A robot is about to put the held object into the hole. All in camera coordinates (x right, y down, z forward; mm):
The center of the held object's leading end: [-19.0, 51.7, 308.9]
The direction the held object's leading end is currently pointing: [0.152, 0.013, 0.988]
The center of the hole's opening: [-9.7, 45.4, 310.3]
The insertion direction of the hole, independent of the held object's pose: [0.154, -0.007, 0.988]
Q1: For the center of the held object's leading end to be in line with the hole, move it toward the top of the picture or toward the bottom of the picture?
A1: Up
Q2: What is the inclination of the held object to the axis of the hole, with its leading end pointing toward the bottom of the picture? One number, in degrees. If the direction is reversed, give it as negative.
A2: 1
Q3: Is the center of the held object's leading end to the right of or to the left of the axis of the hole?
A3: Left
